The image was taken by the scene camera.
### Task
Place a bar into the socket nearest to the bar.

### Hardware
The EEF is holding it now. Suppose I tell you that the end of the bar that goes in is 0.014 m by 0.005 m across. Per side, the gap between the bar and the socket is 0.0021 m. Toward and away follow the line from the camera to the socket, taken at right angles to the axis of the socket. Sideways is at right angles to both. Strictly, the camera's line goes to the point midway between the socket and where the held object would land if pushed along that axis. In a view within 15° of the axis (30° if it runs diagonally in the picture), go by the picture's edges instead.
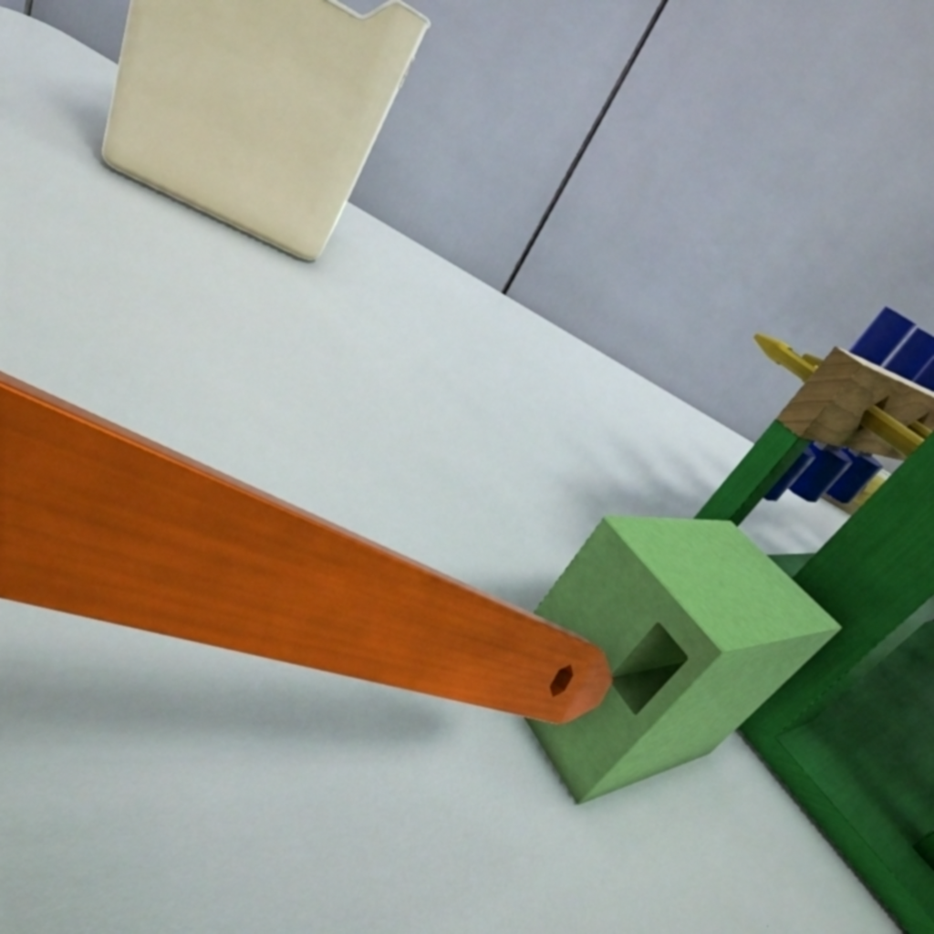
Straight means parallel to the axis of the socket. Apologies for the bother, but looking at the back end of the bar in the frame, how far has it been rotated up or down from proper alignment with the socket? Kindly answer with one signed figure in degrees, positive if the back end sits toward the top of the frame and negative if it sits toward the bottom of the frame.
+13°
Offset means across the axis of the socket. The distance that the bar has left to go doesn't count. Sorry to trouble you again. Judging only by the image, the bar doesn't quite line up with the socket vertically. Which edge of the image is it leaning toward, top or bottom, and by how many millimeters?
Bottom, 2.1 mm
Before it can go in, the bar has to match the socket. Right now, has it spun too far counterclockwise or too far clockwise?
counterclockwise
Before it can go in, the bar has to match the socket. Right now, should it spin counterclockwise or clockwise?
clockwise
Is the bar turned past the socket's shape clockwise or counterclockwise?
counterclockwise
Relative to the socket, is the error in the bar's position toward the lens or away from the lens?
Toward the lens
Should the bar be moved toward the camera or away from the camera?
away from the camera
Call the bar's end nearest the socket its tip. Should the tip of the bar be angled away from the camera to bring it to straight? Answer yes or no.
no
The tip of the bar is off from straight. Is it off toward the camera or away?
away
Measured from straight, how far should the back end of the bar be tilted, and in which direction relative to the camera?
17°, away from the camera
